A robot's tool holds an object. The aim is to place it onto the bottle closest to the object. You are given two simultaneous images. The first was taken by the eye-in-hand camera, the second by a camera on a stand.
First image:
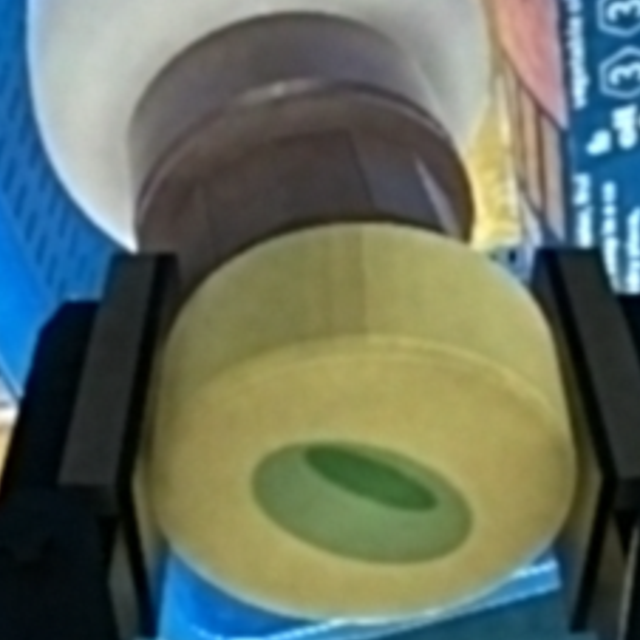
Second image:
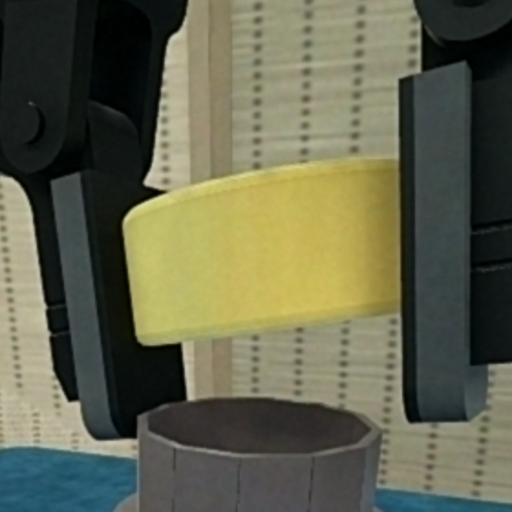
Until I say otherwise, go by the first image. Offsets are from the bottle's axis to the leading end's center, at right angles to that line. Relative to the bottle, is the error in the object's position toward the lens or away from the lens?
Toward the lens
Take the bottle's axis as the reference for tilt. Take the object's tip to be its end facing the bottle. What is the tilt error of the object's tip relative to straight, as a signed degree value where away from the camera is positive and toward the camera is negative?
+5°
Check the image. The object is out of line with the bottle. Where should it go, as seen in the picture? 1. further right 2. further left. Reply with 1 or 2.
2
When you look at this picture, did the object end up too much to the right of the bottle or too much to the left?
right
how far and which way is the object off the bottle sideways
1.4 mm right
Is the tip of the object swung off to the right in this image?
Yes.
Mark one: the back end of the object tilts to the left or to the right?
left
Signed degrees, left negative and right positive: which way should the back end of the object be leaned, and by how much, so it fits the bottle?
+9°
